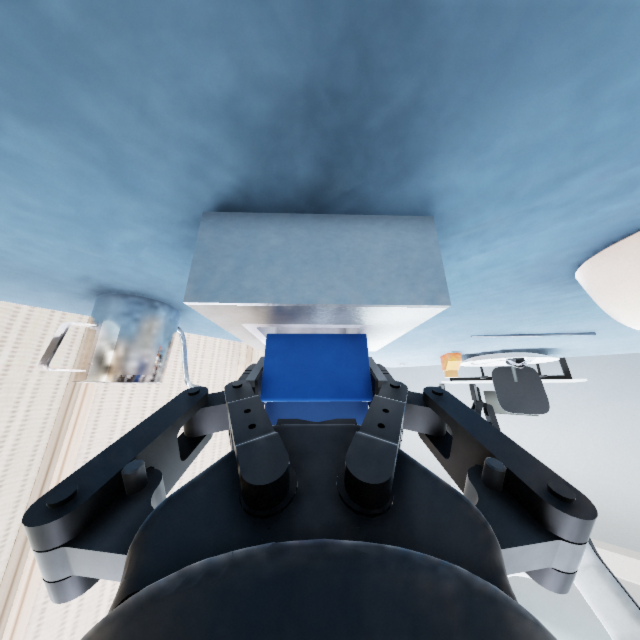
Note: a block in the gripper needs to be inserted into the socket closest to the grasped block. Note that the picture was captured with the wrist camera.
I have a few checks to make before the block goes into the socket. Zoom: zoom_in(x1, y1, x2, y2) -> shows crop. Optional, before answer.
zoom_in(210, 270, 440, 500)
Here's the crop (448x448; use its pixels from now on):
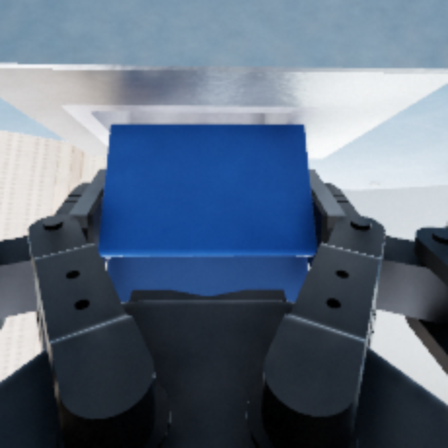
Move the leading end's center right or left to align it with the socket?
Left
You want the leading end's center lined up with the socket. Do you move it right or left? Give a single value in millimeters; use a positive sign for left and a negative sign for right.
5.1
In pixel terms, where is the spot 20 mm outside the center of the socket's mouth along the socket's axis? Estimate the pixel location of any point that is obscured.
(193, 187)
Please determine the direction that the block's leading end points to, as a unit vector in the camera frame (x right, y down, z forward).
[-0.01, -0.92, 0.40]
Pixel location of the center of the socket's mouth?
(194, 134)
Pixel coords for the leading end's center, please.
(207, 150)
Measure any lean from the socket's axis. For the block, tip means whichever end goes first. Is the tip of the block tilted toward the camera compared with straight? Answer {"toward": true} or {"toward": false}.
{"toward": false}
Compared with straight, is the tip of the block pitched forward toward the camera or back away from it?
The tip is pitched back away from the camera.
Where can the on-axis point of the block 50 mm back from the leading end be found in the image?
(207, 292)
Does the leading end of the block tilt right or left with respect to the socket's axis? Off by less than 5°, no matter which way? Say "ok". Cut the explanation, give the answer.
ok
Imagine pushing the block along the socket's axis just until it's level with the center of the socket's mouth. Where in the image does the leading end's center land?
(207, 136)
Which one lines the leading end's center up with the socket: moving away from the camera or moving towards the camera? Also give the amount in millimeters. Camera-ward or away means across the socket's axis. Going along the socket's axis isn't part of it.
Unclear from this view: somewhere between 16.0 mm towards and 2.0 mm towards. I'd look again from closer, or from another side.
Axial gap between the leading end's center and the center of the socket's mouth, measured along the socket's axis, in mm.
5.5 mm
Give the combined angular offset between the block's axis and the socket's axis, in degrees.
5.5°
